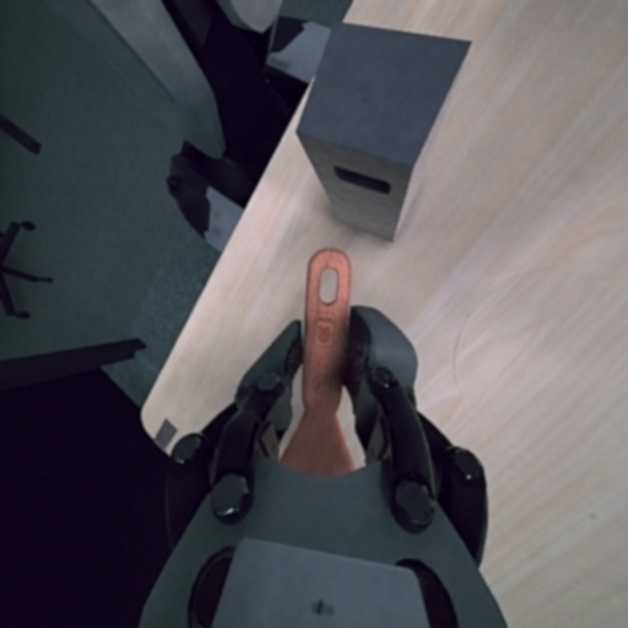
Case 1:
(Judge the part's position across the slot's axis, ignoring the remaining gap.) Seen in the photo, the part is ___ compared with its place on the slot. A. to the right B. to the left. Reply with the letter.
B
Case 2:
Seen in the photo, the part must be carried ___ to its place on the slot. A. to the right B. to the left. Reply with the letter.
A
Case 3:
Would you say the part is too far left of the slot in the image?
Yes
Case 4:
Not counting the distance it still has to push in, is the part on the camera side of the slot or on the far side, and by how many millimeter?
On the far side, 15 mm.
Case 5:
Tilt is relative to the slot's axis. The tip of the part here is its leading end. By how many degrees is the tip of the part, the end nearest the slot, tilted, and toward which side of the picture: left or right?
20° to the left
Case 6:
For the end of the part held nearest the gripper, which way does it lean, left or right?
right
